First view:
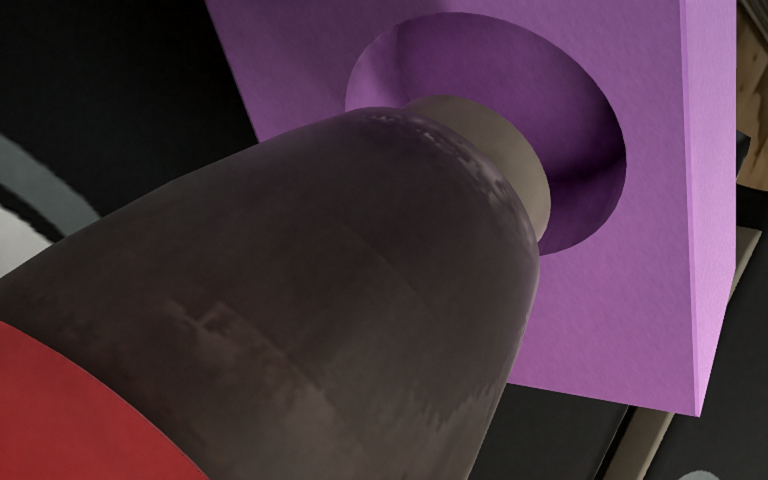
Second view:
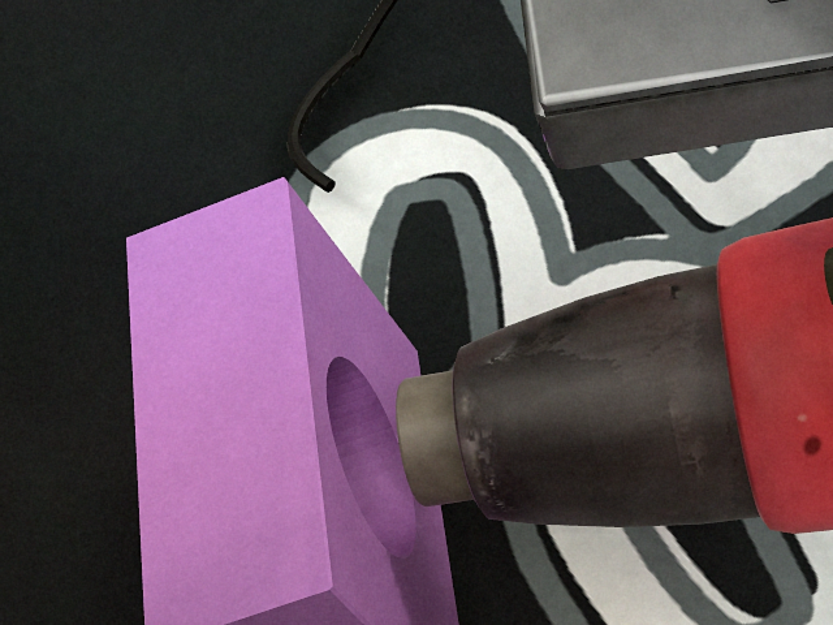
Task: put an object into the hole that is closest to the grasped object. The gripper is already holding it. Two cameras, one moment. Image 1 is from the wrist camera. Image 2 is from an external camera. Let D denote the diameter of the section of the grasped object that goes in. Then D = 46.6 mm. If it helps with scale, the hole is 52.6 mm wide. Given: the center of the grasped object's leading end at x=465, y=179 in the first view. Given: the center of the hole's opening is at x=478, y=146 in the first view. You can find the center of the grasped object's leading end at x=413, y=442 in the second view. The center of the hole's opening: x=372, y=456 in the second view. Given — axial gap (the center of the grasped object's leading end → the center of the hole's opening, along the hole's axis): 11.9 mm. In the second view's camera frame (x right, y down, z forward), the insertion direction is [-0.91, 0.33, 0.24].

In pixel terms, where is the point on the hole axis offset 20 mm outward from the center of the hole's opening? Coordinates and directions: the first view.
x=436, y=216
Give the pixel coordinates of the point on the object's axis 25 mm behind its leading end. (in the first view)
x=384, y=261
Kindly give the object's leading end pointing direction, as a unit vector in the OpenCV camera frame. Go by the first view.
[0.54, -0.54, 0.65]
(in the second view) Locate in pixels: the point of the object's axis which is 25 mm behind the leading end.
x=511, y=426
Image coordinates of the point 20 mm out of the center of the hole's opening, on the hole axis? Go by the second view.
x=445, y=431
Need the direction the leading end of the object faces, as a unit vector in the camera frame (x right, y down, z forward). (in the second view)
[-0.96, 0.17, 0.21]
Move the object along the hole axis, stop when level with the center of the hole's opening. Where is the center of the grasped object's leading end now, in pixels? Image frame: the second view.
x=369, y=458
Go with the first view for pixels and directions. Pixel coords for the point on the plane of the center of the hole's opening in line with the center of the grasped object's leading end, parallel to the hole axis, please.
x=488, y=138
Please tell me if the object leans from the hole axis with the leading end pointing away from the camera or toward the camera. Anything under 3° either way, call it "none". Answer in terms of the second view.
none
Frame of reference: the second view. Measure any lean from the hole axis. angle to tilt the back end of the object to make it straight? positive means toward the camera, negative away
+2.2°
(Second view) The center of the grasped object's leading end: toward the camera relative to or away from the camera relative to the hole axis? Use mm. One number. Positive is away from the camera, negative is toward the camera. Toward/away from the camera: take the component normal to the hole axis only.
-3.0
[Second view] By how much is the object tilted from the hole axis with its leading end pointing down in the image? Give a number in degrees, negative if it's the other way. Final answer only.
-9.6
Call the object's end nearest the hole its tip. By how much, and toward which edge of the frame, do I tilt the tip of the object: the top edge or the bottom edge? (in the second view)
9.6° toward the bottom edge
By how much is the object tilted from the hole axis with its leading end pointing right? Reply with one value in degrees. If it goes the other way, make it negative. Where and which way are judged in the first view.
9.8
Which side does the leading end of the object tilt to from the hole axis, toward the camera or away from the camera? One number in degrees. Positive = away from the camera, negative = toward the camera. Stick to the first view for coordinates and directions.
1.3
